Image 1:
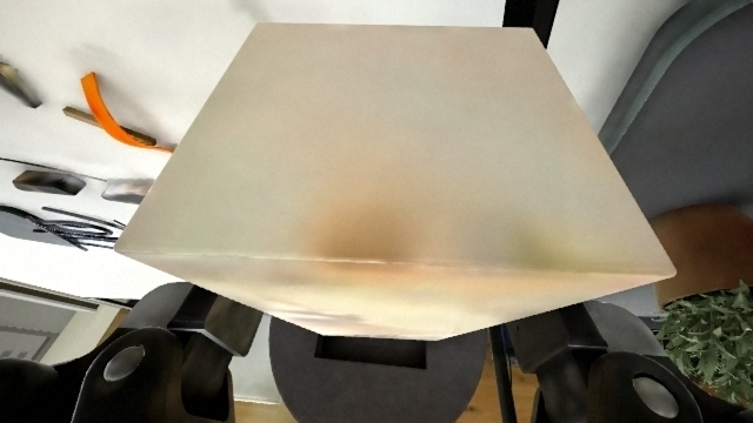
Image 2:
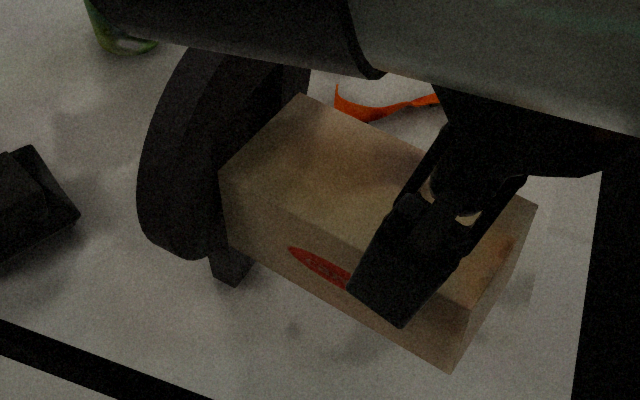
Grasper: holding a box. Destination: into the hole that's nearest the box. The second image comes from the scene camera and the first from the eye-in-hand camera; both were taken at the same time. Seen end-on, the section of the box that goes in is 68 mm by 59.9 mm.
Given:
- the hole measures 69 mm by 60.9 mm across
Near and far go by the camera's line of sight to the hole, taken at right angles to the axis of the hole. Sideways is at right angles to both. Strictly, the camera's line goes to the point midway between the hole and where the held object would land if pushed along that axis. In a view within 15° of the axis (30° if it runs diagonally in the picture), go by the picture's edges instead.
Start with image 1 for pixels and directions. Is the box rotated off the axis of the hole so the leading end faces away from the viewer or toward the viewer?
Away
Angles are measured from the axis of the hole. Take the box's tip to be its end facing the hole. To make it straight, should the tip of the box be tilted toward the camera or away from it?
The tip should be tilted 6° toward the camera.
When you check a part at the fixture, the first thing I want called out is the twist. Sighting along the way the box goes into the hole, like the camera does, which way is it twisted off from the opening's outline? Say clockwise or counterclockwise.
counterclockwise
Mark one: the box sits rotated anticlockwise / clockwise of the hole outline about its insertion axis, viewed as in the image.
anticlockwise
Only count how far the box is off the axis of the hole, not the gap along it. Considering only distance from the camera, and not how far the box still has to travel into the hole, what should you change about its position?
Move it closer to the camera
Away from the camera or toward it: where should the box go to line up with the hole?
Toward it
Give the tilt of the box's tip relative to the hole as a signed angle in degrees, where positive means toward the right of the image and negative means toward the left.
-4°
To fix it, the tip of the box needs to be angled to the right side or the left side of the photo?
It needs to be angled to the right side.
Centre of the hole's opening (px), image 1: (373, 310)
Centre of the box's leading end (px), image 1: (381, 286)
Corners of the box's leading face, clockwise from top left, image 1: (335, 242), (430, 246), (437, 340), (322, 335)
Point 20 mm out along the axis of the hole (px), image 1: (369, 302)
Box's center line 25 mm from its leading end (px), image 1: (381, 275)
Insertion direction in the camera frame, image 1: [0.11, 0.57, 0.82]
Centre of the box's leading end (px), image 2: (262, 168)
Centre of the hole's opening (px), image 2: (248, 138)
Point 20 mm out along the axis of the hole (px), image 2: (281, 153)
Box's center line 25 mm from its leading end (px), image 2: (301, 189)
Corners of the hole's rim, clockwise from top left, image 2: (283, 57), (279, 138), (213, 217), (210, 137)
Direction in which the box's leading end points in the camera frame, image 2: [-0.83, -0.44, 0.35]
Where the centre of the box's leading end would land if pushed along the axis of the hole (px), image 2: (243, 159)
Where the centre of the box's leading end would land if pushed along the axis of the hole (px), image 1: (382, 292)
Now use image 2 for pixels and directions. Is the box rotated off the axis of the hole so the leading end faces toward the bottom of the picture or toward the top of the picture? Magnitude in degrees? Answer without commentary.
3° up
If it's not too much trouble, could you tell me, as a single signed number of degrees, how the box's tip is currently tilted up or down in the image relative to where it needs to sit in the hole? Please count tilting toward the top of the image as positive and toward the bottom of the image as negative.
+3°
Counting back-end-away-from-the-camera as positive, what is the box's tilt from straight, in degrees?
-7 degrees
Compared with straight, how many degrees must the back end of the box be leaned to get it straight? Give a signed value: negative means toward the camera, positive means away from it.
+7°
